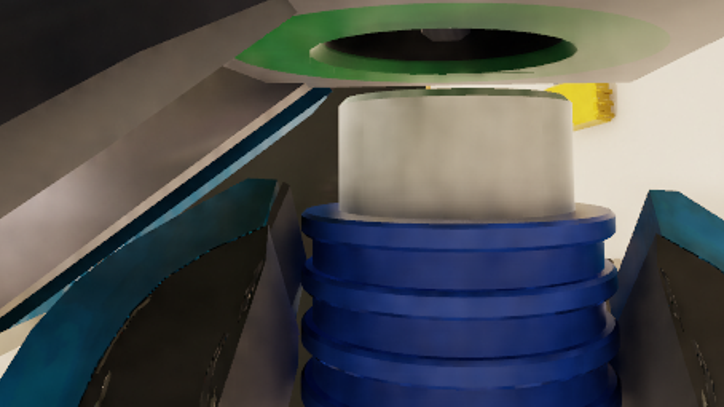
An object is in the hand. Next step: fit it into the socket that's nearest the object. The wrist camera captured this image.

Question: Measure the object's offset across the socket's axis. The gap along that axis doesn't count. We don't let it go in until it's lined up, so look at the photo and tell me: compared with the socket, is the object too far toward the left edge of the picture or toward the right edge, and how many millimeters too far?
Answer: Toward the right edge, 1.7 mm
